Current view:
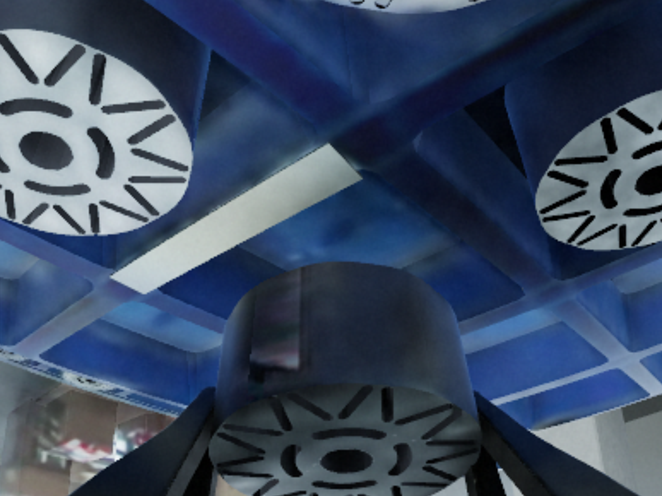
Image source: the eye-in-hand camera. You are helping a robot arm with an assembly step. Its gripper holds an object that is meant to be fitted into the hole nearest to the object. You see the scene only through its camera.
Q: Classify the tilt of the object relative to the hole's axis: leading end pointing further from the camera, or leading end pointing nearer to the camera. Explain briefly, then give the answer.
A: If it were straight, the object would be seen about 68° from end-on
It's seen about 51° from end-on
Its back end leans 68 - 51 = 17° nearer to the camera, so its leading end points further from the camera
So: further
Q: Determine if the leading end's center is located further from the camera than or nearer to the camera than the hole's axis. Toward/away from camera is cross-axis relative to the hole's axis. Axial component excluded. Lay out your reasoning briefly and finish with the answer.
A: Leading end at [341, 348], hole at [349, 294]
Gap along the axis ≈ 29.5 mm
Pushed straight in, it lands at [337, 268]
Its miss has a component of 26.6 px nearer to the camera
Scale that way ≈ 1.35 px/mm
Offset = 26.6 / 1.35 = 19.7 mm
So: nearer
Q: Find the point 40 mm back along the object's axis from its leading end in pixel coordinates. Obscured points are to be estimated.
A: [346, 459]
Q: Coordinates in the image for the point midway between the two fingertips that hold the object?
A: [342, 405]
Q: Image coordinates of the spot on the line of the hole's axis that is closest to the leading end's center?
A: [353, 369]
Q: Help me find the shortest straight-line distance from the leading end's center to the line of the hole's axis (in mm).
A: 20.0 mm
